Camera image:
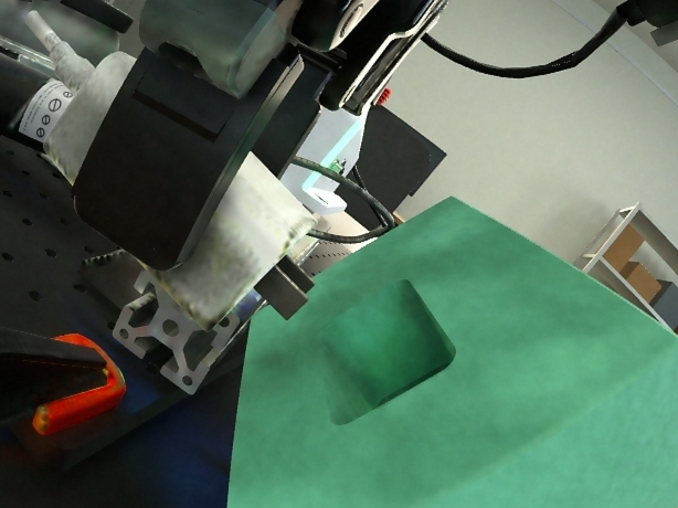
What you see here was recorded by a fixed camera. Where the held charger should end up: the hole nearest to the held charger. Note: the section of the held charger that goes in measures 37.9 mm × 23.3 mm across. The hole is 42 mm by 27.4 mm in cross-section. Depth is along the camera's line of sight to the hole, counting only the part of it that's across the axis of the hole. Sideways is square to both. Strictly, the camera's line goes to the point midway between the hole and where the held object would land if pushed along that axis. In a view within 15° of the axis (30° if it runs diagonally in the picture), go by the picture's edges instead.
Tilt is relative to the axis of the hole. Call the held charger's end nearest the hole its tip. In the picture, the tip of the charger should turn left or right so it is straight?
left

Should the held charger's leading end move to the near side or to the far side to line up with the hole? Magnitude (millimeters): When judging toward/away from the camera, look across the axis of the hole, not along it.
far side, 1 mm

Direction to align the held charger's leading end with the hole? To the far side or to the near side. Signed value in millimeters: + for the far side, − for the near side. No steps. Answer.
1

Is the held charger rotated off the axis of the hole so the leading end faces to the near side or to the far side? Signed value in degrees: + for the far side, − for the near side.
-14

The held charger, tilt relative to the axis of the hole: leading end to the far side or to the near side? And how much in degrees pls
near side, 14°
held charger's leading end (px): [302, 301]
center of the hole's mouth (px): [374, 341]
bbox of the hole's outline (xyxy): [316, 275, 462, 433]
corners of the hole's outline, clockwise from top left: [316, 328], [405, 275], [462, 358], [330, 433]
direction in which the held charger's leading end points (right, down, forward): [0.67, 0.70, 0.26]
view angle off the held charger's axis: 84°
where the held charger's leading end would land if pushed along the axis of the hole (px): [346, 362]
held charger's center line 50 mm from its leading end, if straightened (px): [157, 86]
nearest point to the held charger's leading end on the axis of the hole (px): [333, 278]
